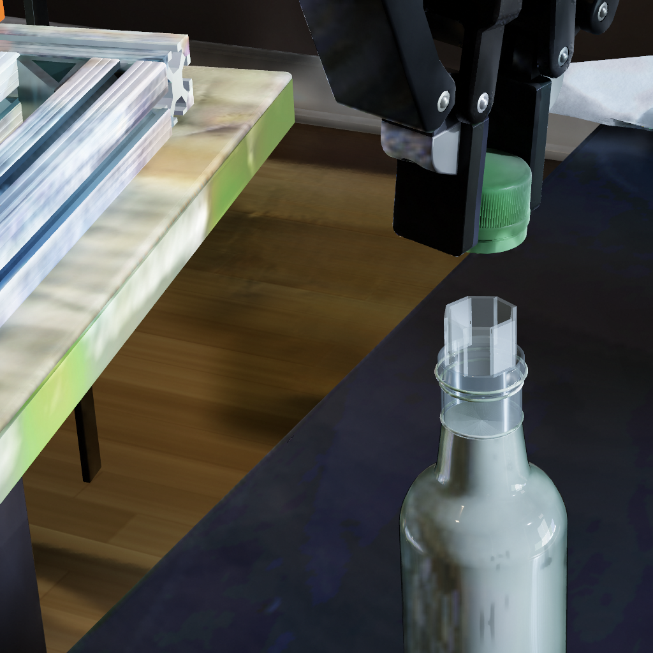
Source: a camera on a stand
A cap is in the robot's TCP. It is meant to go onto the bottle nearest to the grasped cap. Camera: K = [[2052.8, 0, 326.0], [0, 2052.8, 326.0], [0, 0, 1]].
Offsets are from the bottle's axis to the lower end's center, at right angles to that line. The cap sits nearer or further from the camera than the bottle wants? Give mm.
Nearer, 11.7 mm.

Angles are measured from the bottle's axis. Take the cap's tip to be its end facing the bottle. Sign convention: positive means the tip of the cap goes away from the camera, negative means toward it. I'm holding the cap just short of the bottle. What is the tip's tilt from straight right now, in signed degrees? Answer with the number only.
2

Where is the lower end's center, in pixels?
(478, 231)

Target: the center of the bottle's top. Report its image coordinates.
(480, 312)

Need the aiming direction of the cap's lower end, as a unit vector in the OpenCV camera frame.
[-0.02, 0.86, 0.51]

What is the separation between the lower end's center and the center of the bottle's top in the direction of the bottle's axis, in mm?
30.1

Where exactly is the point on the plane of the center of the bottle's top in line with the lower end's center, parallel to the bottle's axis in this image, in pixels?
(479, 333)
